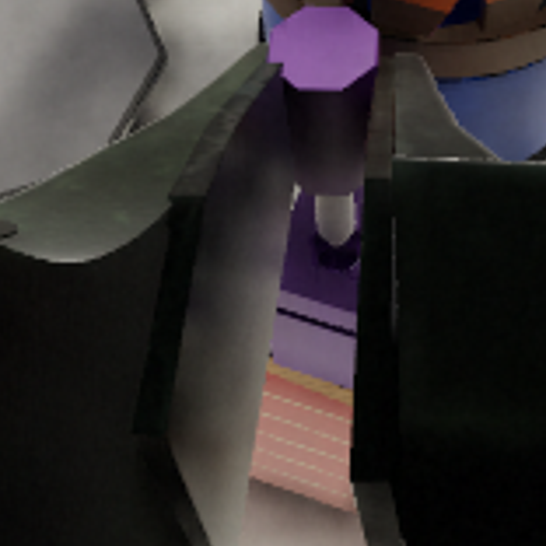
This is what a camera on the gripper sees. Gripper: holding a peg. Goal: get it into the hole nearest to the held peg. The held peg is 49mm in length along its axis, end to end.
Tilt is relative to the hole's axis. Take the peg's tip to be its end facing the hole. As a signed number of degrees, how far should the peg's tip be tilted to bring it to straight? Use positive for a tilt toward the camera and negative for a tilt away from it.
-2°
